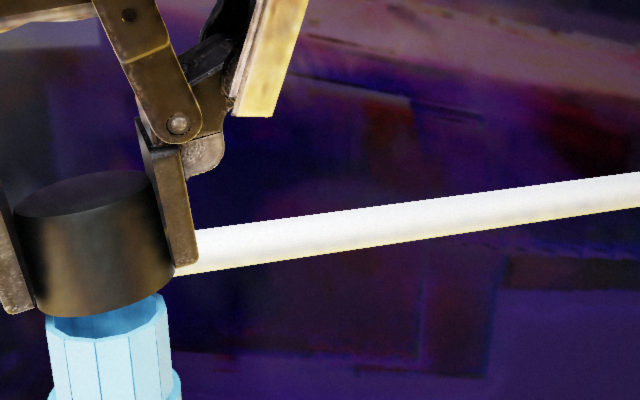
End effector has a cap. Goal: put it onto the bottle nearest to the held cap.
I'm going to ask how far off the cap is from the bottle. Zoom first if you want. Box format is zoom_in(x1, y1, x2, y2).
zoom_in(0, 100, 240, 340)
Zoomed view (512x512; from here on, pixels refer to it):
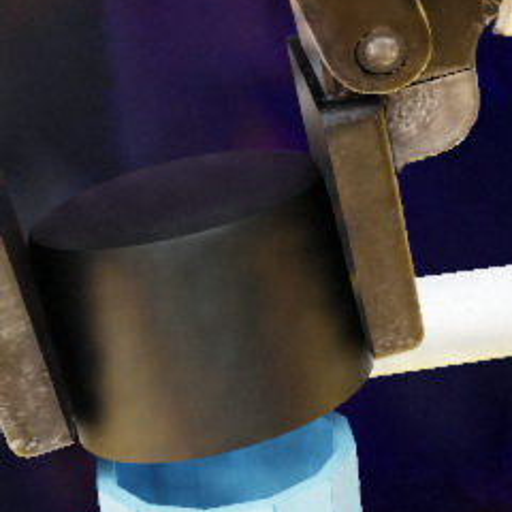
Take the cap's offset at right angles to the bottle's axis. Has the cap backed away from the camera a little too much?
Yes
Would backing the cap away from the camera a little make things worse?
Yes
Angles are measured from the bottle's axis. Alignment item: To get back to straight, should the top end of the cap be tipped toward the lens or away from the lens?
The top end should be tipped 4° toward the lens.
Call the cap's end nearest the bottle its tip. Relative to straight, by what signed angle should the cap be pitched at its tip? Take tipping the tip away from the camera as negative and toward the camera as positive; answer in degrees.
-4°
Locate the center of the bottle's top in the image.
[226, 450]
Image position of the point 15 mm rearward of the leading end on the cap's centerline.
[200, 285]
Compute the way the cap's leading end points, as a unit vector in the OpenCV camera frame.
[0.15, 0.94, 0.32]
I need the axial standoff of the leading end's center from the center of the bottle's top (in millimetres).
5
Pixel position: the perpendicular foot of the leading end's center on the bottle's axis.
[222, 412]
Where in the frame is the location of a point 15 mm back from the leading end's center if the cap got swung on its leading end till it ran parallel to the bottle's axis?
[217, 285]
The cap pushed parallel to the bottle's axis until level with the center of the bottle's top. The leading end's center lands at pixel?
[234, 430]
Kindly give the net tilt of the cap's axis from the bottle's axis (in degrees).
9
